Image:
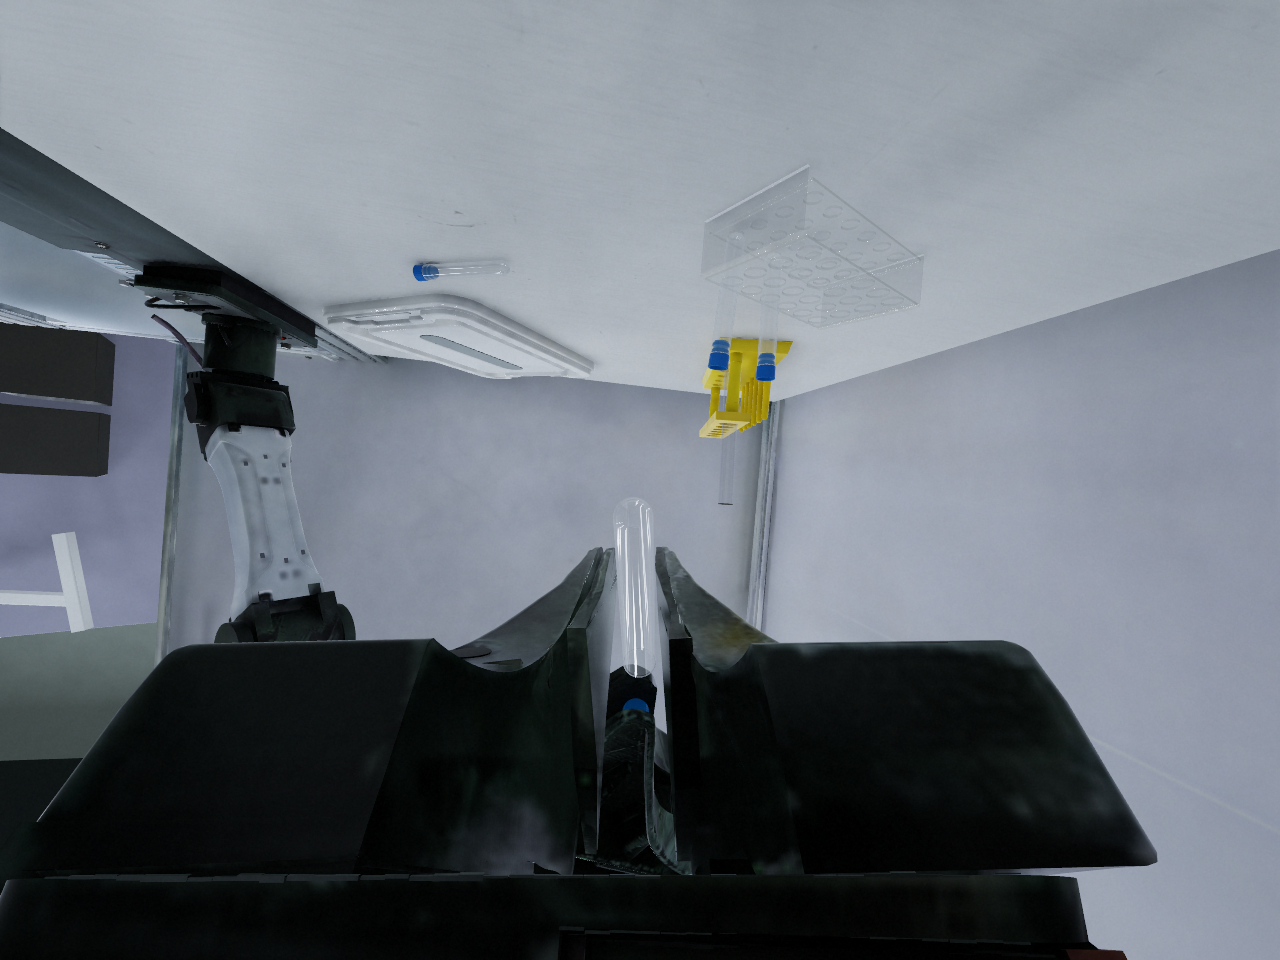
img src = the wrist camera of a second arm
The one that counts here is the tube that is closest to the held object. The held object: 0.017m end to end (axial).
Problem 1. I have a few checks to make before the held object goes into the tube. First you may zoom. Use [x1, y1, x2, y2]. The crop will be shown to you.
[560, 610, 690, 740]
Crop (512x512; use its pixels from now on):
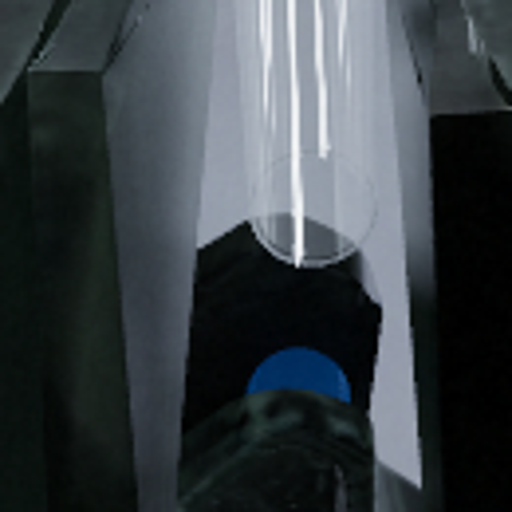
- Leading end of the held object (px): (297, 391)
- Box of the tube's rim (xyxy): [252, 153, 373, 262]
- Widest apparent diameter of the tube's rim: 121 px
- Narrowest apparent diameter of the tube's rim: 109 px
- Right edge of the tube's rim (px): (373, 202)
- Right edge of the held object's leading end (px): (349, 387)
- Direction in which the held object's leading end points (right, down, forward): [-0.02, -0.81, -0.59]
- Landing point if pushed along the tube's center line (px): (287, 209)
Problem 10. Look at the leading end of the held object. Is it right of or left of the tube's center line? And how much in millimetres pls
2.4 mm left
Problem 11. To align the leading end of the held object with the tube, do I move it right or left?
Right
